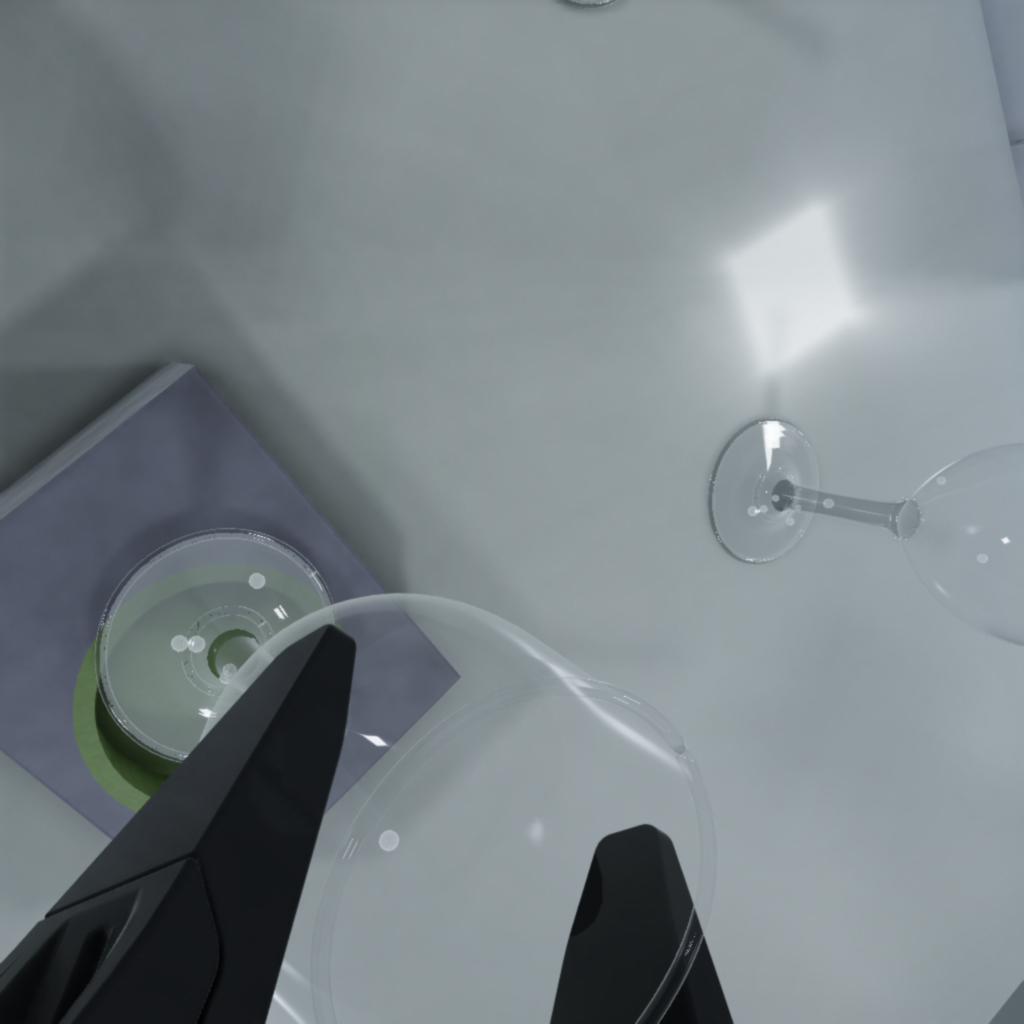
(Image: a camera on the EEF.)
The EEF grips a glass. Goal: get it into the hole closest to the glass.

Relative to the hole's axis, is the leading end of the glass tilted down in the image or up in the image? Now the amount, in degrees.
down, 4°
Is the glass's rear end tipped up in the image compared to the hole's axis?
yes
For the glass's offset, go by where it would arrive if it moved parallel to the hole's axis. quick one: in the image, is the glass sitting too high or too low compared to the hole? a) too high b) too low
a
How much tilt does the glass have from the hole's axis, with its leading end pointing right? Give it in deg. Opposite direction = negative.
-3
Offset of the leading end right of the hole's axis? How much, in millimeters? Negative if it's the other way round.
-0.5
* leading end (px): (221, 644)
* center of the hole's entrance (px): (222, 695)
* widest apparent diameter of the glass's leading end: 250 px
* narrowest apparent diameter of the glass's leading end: 224 px
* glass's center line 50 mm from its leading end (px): (289, 701)
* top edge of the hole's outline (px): (215, 582)
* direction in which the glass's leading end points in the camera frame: [-0.52, -0.09, 0.85]
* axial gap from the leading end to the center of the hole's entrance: 4.7 mm
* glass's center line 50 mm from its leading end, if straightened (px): (278, 718)
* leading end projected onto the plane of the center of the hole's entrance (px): (216, 639)
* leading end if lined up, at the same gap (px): (226, 702)
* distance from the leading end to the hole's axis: 14.4 mm
